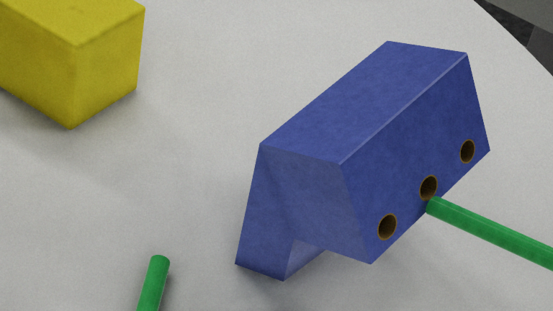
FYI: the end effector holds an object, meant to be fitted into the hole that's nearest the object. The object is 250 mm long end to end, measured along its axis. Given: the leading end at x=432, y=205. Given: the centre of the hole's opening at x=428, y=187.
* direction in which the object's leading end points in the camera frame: [-0.71, -0.34, 0.61]
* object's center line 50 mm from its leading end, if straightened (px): x=538, y=234
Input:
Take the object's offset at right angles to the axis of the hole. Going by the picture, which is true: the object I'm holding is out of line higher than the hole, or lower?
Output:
lower
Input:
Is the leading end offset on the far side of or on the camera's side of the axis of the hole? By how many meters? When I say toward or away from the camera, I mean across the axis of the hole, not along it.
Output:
far side, 0.0022 m
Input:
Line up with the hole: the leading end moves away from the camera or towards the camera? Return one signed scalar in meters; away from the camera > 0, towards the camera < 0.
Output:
-0.0022
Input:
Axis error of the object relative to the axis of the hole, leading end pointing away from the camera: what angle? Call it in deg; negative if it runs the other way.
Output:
-6
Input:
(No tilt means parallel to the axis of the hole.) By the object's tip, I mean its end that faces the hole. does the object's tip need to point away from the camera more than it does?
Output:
yes
